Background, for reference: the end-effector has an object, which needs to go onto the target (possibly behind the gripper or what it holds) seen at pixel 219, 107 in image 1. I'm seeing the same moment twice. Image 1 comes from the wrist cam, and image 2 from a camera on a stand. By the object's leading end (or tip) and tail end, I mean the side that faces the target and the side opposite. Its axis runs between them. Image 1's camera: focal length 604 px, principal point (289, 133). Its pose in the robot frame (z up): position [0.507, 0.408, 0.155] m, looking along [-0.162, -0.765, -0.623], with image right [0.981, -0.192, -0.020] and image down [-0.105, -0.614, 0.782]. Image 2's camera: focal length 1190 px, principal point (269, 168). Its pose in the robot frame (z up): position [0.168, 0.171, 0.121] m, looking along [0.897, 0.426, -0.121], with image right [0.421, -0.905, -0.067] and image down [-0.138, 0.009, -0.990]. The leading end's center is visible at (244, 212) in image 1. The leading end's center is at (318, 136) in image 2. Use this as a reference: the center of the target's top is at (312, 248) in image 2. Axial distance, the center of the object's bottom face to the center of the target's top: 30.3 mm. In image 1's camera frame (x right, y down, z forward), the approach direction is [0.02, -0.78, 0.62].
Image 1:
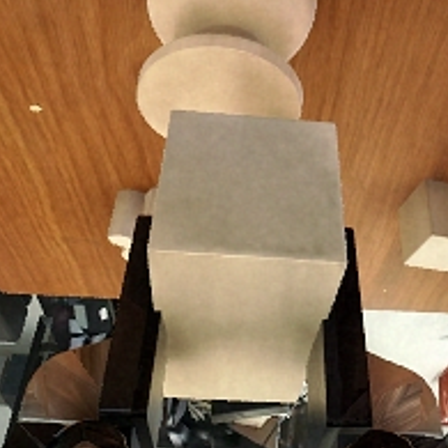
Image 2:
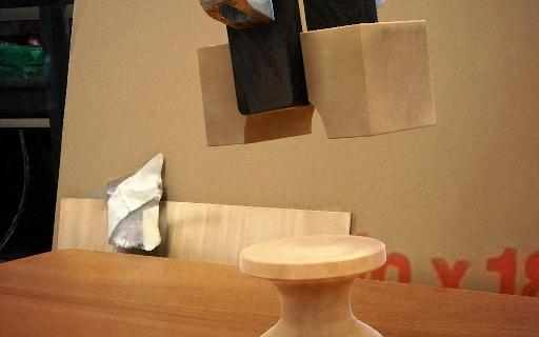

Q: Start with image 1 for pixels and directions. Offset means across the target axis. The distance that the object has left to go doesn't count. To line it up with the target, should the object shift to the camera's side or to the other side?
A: the other side

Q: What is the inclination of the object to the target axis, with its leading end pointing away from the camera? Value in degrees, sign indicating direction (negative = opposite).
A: 4

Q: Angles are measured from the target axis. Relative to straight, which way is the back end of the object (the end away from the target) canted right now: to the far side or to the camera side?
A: Camera side

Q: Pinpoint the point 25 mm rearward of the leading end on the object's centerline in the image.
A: (237, 324)

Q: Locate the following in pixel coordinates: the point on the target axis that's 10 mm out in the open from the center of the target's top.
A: (215, 140)

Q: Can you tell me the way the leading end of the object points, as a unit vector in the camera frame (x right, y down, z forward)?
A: [0.00, -0.74, 0.67]

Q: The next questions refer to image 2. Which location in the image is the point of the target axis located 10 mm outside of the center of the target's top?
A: (309, 212)

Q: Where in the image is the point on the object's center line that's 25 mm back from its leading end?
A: (308, 47)

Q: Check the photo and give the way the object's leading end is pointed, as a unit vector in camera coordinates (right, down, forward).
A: [0.11, 0.99, 0.07]

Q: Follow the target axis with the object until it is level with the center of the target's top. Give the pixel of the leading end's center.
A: (325, 242)

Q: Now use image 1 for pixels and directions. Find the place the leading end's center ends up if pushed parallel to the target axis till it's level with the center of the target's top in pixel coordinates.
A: (252, 105)
